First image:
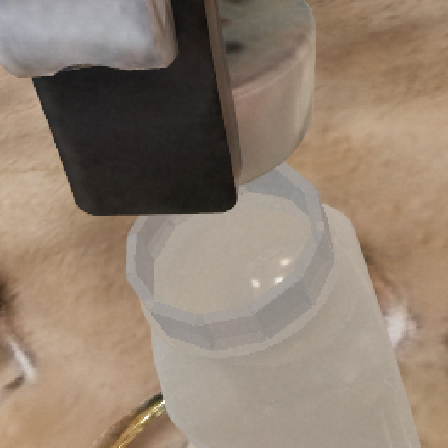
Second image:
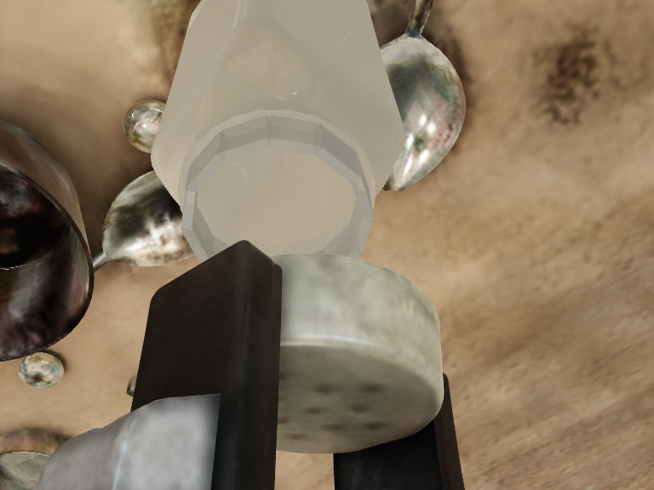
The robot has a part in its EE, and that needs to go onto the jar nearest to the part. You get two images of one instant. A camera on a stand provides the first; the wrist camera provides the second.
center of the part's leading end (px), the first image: (182, 116)
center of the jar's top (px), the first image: (218, 233)
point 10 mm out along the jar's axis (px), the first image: (198, 196)
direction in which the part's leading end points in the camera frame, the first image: [0.16, 0.73, 0.67]
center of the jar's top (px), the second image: (277, 223)
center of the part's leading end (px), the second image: (316, 320)
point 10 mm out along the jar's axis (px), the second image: (277, 257)
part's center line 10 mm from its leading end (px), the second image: (313, 374)
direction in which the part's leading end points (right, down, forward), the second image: [0.04, -0.79, 0.61]
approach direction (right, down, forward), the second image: [-0.05, -0.61, 0.79]
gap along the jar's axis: 19.0 mm
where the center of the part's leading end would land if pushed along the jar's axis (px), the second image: (312, 251)
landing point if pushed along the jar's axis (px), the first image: (220, 191)
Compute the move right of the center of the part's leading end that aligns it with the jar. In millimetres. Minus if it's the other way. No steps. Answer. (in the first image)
-3.7
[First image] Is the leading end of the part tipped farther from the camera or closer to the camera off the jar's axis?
closer
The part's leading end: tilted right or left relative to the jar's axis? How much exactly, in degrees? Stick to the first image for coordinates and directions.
16° left
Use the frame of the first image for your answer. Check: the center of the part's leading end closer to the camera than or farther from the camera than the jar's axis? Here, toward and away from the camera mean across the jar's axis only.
farther
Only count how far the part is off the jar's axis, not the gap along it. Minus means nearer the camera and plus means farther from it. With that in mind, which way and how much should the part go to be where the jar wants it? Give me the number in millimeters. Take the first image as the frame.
-8.5 mm
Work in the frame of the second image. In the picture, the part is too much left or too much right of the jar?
Too much right
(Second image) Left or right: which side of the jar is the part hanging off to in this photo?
right
